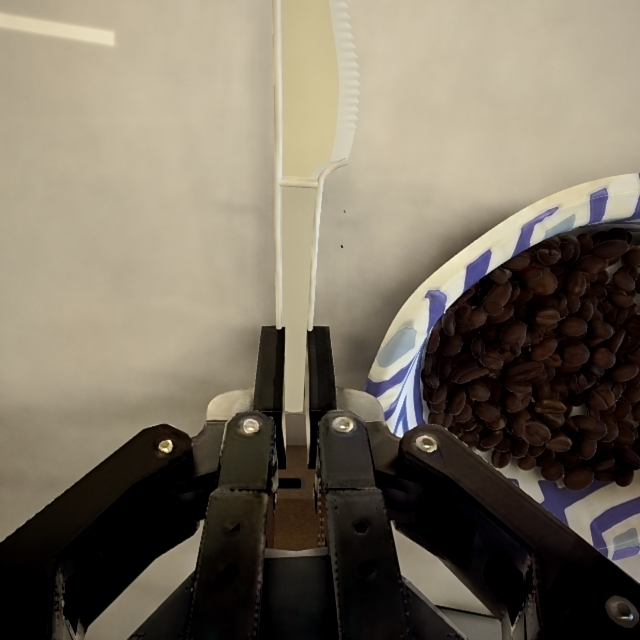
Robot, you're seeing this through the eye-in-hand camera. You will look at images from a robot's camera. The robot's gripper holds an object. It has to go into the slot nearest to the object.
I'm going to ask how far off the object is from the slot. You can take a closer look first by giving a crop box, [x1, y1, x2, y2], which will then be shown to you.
[180, 280, 450, 550]
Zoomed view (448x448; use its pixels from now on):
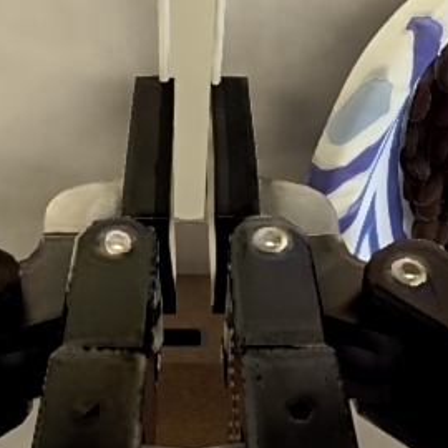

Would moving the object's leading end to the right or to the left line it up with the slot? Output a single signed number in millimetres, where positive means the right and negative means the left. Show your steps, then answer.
Leading end at (187, 221), slot at (173, 337)
Gap along the axis ≈ 35.0 mm
Pushed straight in, it lands at (180, 350)
Its miss has a component of 7.4 px to the right
Scale that way ≈ 4.62 px/mm
Offset = 7.4 / 4.62 = 1.6 mm
=> -1.6

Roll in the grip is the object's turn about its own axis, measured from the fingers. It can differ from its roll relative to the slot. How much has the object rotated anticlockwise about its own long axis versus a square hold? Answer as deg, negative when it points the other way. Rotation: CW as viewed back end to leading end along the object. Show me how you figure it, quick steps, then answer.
Across its leading end, its midline runs from (162, 220) to (211, 223)
Square in the fingers, that would run from (162, 221) to (211, 221)
So it's rolled about 6° clockwise
=> -6

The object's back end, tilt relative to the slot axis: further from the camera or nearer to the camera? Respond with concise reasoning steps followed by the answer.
If it were straight, the object would be seen about 51° from end-on
It's seen about 43° from end-on
Its back end leans 51 - 43 = 8° nearer to the camera, so its leading end points further from the camera
=> Nearer

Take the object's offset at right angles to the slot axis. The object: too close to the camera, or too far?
Too close

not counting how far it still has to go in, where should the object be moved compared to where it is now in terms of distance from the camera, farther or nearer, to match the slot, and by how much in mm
farther, 3.8 mm

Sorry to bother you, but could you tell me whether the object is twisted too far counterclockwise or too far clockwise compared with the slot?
Clockwise

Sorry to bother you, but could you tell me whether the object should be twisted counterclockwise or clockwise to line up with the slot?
Counterclockwise
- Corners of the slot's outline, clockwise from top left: (146, 328), (201, 329), (201, 346), (145, 345)
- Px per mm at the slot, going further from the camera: 3.4
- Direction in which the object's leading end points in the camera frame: [-0.04, 0.79, 0.61]
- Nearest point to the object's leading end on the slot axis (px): (179, 209)
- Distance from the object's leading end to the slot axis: 4.1 mm
